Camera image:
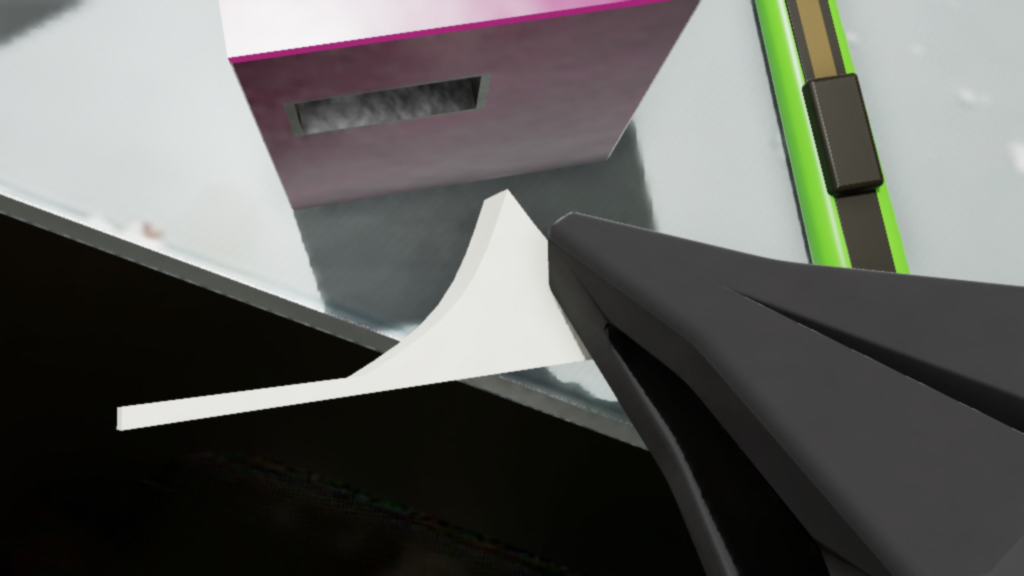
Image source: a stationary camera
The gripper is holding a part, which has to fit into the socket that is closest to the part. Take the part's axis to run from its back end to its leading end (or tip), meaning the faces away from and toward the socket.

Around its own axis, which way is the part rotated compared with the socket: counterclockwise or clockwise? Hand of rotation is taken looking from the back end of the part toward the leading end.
Clockwise

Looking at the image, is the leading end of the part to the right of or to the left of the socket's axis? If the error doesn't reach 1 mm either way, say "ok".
Right

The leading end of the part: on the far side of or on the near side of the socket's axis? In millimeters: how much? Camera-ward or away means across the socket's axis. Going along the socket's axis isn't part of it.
7.2 mm to the far side

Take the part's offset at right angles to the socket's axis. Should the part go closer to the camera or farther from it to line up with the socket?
Closer

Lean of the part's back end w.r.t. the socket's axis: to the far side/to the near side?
Far side

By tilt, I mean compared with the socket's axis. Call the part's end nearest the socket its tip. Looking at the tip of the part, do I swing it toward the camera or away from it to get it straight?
Away

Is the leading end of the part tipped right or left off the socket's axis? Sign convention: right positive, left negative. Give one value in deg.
3

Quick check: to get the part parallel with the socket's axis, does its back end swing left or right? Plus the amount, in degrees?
3° right
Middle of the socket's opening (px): [389, 106]
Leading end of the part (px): [496, 194]
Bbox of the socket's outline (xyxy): [293, 76, 481, 134]
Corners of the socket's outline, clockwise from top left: [293, 103], [481, 76], [475, 108], [303, 134]
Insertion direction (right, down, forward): [-0.19, -0.97, 0.16]
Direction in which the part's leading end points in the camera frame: [-0.14, -0.99, 0.05]

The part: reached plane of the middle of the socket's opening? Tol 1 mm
No
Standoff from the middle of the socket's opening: 13.7 mm
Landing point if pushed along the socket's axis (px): [479, 107]
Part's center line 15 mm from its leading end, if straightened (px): [515, 292]
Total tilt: 7°
